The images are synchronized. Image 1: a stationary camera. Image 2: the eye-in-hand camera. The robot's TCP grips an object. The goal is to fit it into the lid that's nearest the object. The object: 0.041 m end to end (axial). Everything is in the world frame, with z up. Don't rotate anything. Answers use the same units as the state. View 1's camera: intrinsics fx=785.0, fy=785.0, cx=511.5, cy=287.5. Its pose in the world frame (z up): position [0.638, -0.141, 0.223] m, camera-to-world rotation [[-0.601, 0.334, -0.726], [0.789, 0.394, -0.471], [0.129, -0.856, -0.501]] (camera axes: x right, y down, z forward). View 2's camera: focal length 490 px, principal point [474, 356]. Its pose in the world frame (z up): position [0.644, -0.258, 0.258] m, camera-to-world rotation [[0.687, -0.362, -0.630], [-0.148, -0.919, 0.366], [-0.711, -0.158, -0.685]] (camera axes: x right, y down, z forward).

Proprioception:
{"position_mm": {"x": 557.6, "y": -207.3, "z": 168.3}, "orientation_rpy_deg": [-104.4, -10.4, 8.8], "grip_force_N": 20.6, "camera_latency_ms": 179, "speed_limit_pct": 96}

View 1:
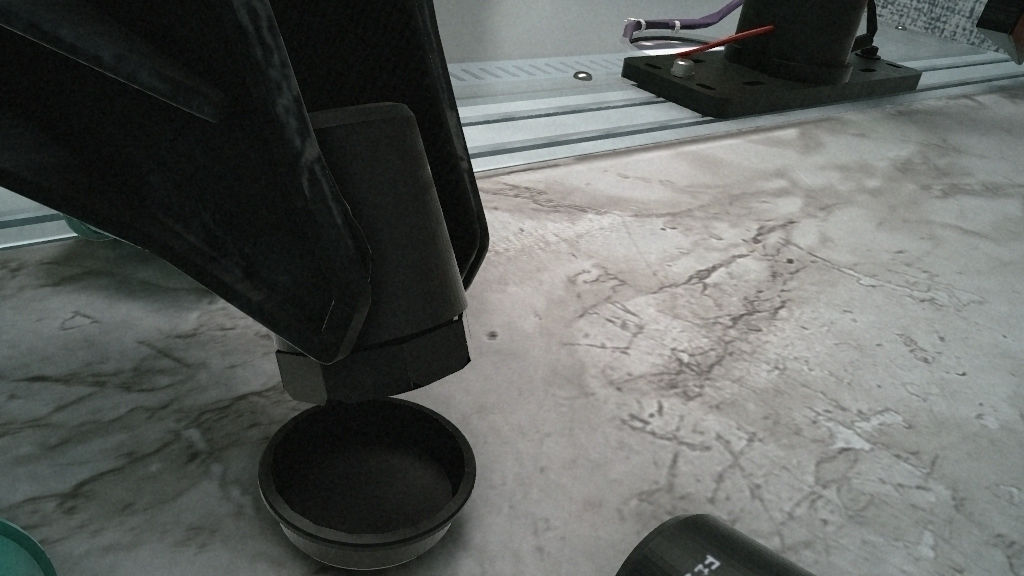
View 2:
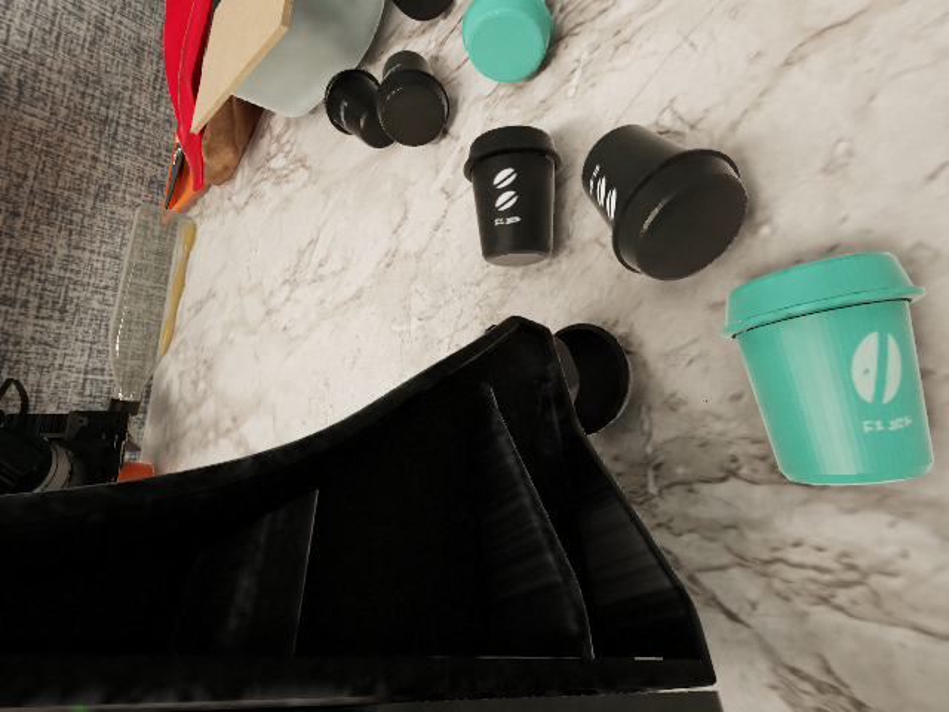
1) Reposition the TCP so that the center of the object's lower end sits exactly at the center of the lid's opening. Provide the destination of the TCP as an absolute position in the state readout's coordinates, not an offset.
{"x": 559.8, "y": -207.2, "z": 150.4}
